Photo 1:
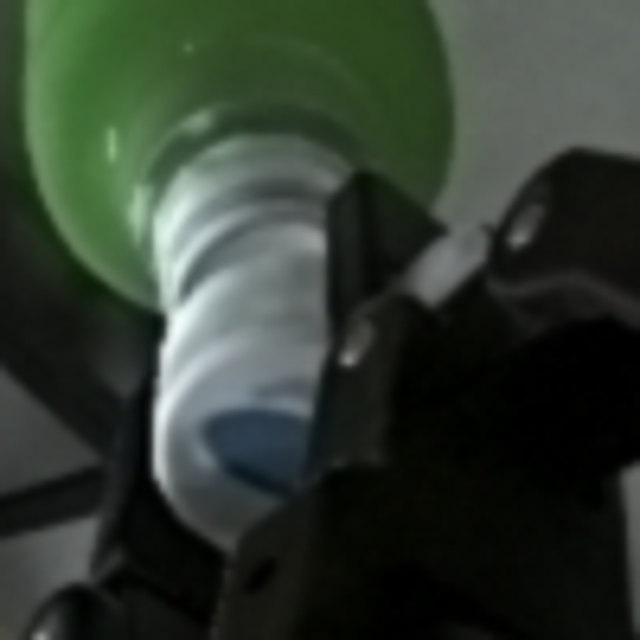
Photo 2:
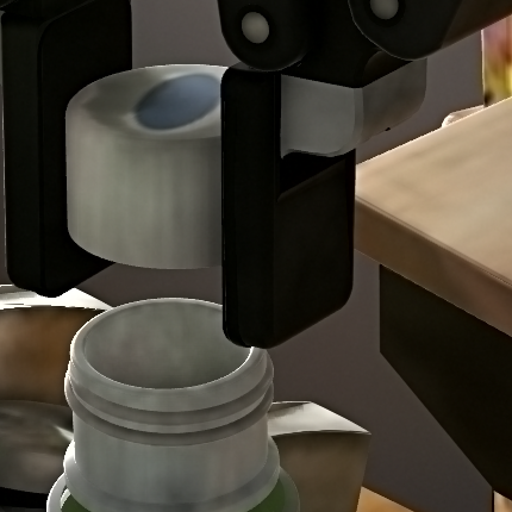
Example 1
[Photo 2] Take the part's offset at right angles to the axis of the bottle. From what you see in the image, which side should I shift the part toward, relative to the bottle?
The left

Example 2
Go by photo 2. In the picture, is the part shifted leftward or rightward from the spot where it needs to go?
It's shifted rightward.

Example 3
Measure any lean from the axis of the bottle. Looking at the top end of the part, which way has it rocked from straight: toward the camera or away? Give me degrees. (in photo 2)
Away from the camera, 7°

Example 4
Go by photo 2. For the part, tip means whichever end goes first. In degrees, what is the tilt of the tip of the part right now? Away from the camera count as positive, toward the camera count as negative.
-7°
